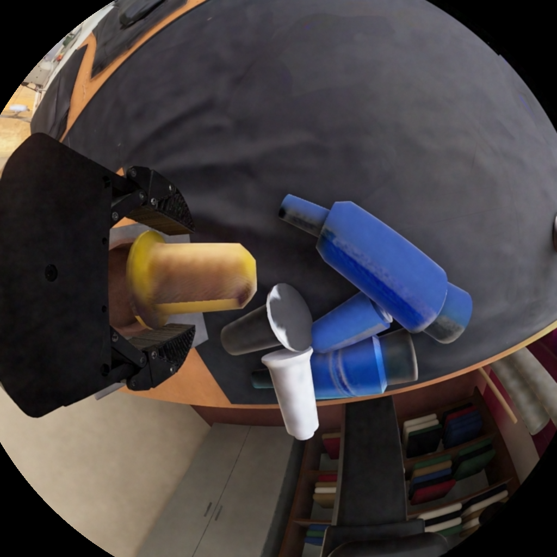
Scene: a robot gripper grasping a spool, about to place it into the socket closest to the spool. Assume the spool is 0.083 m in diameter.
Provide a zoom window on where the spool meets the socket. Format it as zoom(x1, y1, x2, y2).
zoom(40, 170, 270, 400)
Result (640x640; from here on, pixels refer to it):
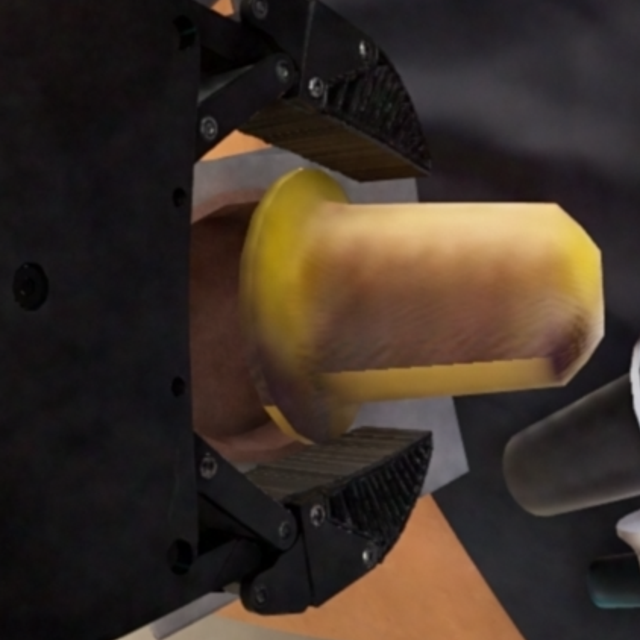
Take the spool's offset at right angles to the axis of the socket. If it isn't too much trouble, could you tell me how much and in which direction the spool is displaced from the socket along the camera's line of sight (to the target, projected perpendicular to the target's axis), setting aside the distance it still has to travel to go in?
4.9 mm away from the camera
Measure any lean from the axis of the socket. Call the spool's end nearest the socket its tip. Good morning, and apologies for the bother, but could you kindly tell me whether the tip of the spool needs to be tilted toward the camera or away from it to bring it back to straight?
Away
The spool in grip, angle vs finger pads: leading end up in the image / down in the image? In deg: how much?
2° down
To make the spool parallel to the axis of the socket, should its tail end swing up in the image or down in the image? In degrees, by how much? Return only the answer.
0°
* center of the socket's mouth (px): (261, 325)
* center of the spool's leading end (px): (312, 306)
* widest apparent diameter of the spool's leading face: 274 px
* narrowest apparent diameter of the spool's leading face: 125 px
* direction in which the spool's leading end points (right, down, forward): [-1.00, 0.05, -0.07]
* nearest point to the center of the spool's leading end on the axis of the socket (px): (300, 325)
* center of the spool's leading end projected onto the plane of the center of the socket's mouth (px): (273, 308)
